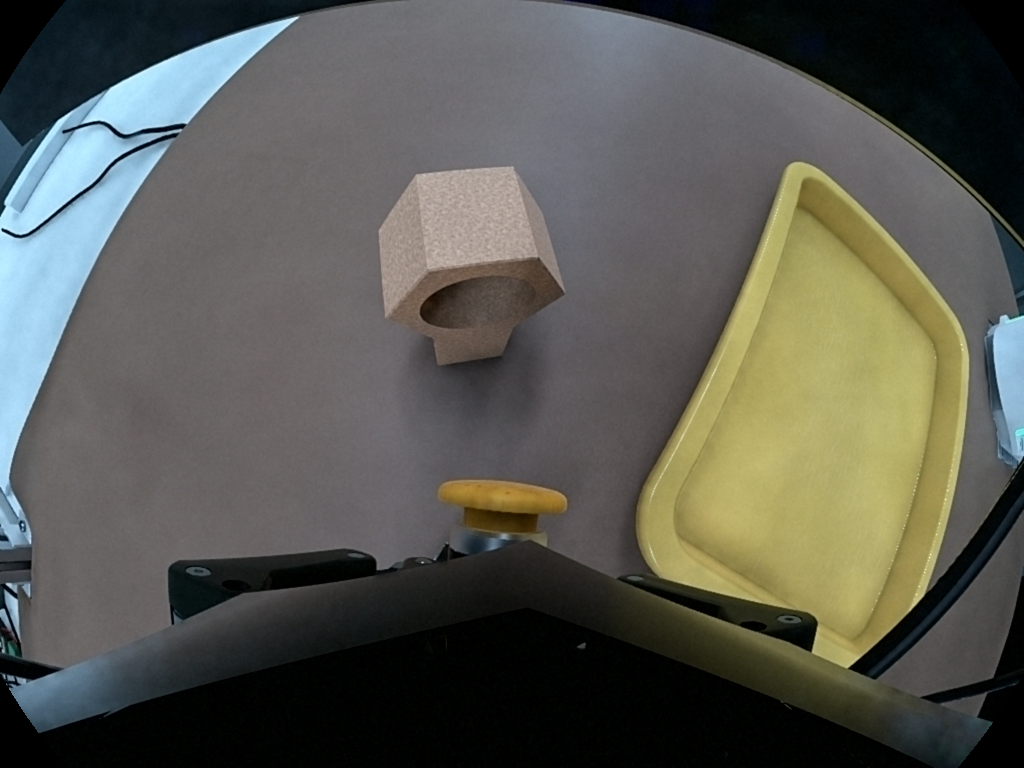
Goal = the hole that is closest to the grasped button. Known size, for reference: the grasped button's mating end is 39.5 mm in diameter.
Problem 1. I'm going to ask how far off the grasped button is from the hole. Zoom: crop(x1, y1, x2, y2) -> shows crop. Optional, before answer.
crop(270, 90, 720, 540)
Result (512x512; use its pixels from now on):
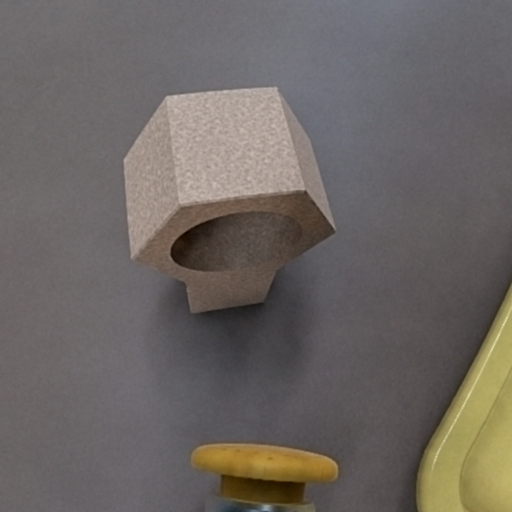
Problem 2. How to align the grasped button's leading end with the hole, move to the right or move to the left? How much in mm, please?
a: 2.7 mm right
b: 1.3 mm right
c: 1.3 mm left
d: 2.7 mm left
a
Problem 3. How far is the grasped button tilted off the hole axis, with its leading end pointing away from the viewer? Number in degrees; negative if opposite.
0
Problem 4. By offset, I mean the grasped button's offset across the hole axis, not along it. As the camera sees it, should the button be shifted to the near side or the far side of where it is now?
the far side
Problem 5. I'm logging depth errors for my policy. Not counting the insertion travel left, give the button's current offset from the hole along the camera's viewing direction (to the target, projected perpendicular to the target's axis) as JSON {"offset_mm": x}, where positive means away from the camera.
{"offset_mm": -13.6}
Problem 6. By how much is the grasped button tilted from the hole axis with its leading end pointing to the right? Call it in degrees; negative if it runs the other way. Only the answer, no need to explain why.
+17
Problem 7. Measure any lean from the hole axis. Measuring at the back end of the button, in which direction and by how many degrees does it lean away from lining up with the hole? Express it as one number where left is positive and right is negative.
+17°
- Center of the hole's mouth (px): [236, 244]
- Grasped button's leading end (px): [266, 445]
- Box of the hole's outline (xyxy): [170, 211, 302, 271]
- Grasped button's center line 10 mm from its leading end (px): [262, 481]
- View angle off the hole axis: 66°
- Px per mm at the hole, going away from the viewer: 1.3
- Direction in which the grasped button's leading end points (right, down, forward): [0.09, -0.97, 0.22]
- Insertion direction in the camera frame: [-0.20, -0.96, 0.22]
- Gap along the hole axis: 64.6 mm
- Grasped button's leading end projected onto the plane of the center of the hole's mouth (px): [224, 228]
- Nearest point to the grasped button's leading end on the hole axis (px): [275, 442]
